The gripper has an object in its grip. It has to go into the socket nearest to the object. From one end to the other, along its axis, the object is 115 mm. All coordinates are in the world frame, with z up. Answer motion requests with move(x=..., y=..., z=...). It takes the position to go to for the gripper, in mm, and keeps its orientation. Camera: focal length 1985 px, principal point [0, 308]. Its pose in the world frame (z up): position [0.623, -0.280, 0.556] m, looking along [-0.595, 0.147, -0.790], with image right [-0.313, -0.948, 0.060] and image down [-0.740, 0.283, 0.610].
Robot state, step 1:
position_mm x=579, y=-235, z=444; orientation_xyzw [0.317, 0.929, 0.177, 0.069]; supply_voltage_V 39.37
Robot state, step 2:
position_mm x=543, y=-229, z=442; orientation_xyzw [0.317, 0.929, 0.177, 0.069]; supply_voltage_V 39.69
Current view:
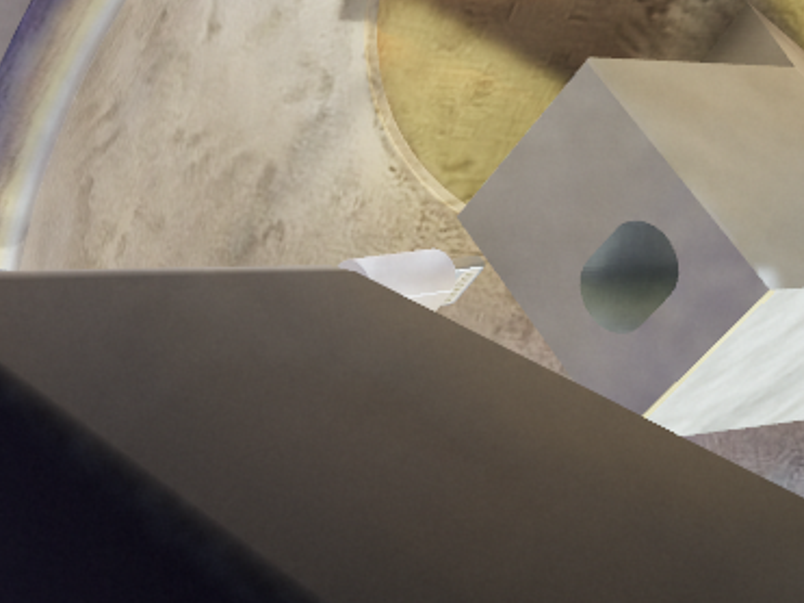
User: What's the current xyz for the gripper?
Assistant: x=543, y=-229, z=442
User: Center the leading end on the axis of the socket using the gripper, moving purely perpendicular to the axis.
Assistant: move(x=544, y=-231, z=445)
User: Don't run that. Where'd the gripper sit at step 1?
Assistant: x=579, y=-235, z=444
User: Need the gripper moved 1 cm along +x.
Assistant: move(x=553, y=-229, z=442)
